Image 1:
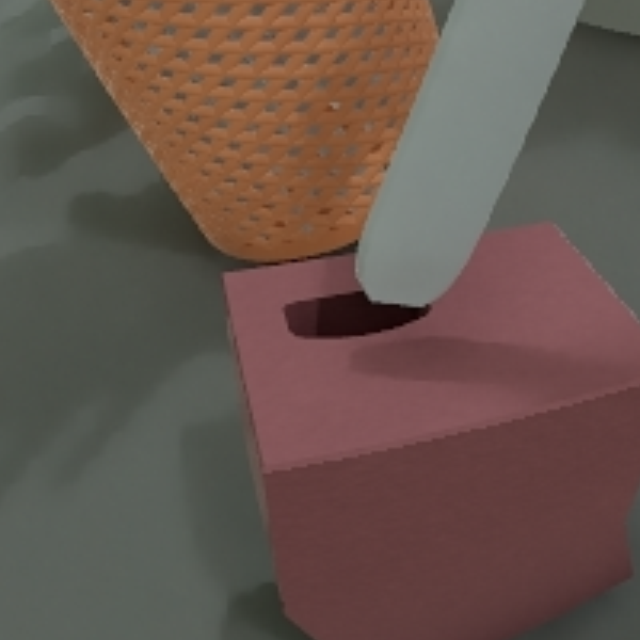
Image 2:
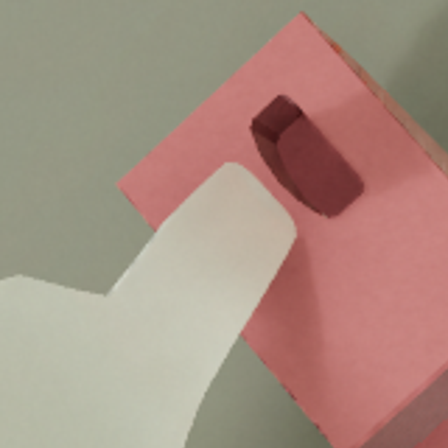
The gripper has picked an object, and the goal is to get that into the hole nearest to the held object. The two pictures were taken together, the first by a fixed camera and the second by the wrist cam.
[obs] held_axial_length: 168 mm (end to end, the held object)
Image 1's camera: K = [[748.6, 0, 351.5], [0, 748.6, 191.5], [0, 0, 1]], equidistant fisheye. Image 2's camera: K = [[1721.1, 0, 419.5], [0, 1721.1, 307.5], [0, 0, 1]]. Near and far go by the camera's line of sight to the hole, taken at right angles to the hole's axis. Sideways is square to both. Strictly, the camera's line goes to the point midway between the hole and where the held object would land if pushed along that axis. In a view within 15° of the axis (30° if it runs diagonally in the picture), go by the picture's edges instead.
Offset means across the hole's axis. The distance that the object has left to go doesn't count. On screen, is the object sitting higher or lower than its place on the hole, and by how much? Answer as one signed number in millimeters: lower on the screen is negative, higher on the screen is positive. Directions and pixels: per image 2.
-6.2 mm

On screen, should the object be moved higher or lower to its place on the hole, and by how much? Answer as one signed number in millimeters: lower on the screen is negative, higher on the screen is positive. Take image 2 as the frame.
+6.2 mm

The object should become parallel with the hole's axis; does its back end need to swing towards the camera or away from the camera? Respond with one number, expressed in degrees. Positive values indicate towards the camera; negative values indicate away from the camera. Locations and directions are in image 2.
-18.9

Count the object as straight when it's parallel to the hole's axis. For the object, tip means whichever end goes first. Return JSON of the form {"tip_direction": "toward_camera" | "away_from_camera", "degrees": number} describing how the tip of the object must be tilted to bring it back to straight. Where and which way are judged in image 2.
{"tip_direction": "toward_camera", "degrees": 18.9}
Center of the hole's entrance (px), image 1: (359, 313)
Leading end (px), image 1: (394, 297)
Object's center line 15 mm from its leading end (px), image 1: (451, 167)
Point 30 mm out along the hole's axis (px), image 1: (357, 52)
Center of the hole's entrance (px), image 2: (302, 160)
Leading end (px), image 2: (261, 197)
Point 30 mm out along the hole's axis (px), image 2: (219, 107)
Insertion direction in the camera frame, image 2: [0.21, 0.09, 0.97]
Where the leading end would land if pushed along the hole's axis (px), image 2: (276, 205)
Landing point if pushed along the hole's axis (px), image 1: (392, 343)

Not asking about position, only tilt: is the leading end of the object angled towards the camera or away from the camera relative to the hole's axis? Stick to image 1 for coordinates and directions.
Towards
